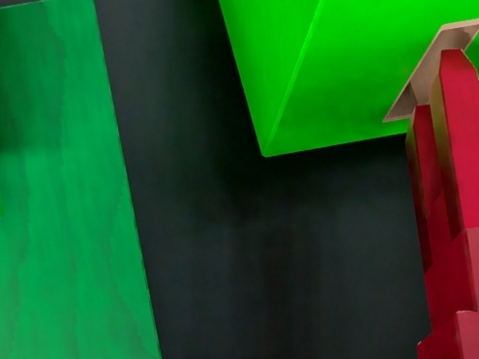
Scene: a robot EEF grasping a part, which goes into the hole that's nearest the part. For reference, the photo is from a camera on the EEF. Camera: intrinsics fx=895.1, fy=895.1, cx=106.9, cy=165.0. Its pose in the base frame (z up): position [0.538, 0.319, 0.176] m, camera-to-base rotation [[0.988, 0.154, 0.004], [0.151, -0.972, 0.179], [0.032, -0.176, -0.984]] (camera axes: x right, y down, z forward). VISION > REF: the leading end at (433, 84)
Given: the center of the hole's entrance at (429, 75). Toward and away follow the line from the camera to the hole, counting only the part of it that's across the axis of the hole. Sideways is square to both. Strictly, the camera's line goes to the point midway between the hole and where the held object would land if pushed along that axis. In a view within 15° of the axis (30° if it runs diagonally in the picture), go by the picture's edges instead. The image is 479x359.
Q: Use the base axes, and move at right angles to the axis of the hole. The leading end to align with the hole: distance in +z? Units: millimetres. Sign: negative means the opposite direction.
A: 0.2
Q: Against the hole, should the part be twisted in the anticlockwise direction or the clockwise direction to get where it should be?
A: clockwise
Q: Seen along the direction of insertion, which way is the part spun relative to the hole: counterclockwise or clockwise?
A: It's spun counterclockwise.
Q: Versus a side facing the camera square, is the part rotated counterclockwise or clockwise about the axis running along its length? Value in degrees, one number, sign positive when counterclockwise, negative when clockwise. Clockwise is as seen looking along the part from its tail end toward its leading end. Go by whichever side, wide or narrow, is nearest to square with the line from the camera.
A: -15
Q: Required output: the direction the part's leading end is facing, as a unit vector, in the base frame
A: [-0.16, 0.97, -0.17]
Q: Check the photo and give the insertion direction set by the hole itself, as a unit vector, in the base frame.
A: [-0.32, 0.92, -0.23]
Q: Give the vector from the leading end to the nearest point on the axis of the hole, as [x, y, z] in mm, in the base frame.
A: [-0.1, 0.0, 0.2]
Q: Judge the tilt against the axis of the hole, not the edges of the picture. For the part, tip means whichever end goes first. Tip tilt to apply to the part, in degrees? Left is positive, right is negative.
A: +10°
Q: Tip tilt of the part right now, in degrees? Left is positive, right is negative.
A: -10°
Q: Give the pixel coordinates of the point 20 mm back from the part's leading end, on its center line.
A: (454, 213)
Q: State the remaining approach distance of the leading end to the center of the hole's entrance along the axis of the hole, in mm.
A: 1.5 mm
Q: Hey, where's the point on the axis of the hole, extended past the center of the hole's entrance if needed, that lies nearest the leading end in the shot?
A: (433, 84)
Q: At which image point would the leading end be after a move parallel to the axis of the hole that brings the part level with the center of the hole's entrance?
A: (430, 75)
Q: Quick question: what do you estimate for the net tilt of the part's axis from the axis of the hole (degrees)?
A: 10
